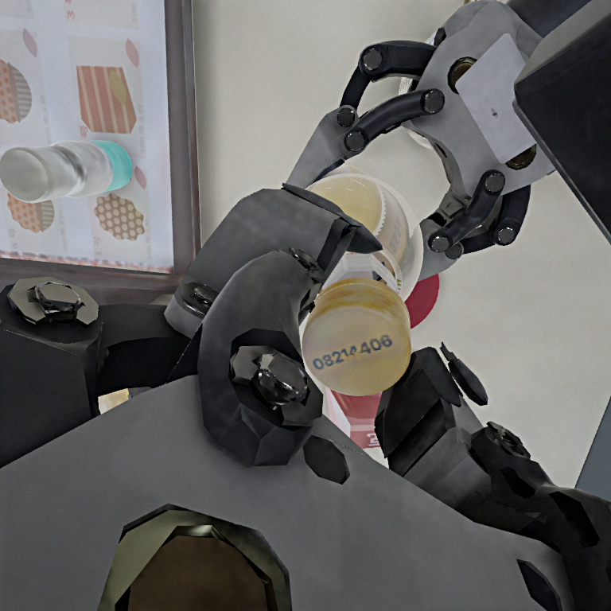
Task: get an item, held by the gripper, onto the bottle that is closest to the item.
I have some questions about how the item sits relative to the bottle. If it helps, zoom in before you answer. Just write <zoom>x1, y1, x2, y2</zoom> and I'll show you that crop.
<zoom>270, 230, 470, 430</zoom>
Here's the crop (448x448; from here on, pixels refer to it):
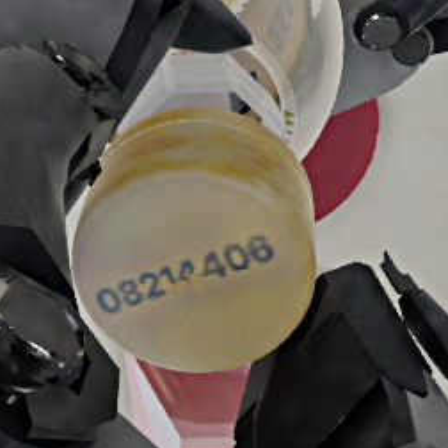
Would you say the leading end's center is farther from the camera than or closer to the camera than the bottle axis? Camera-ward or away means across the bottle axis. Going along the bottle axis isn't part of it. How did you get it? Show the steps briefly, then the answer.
Leading end at [198, 207], bottle at [203, 162]
Gap along the axis ≈ 3.2 mm
Pushed straight on, it lands at [197, 198]
Its miss has a component of 33.3 px farther from the camera
Scale that way ≈ 6.92 px/mm
Offset = 33.3 / 6.92 = 4.8 mm
=> farther
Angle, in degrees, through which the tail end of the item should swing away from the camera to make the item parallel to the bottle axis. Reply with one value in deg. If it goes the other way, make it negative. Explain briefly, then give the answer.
Leading end at [198, 207]
10 mm back along its center line: [193, 246]
If it were straight, that would be at [205, 241]
The difference has a component of 3.3 px farther from the camera
At about 7.41 px/mm, that's 3.3 / 7.41 = 0.4 mm
Its tail end leans asin(0.4 / 10) = 2° that way, so its leading end points closer to the camera
=> -2
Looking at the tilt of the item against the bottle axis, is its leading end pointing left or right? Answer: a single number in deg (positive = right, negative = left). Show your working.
Leading end at [198, 207]
10 mm back along its center line: [193, 246]
If it were straight, that would be at [205, 241]
The difference has a component of 12.2 px left
At about 8.27 px/mm, that's 12.2 / 8.27 = 1.5 mm
Its tail end leans asin(1.5 / 10) = 9° that way, so its leading end points right
=> 9
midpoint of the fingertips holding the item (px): [186, 224]
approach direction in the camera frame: [0.04, -0.37, 0.93]
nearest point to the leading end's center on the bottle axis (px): [205, 172]
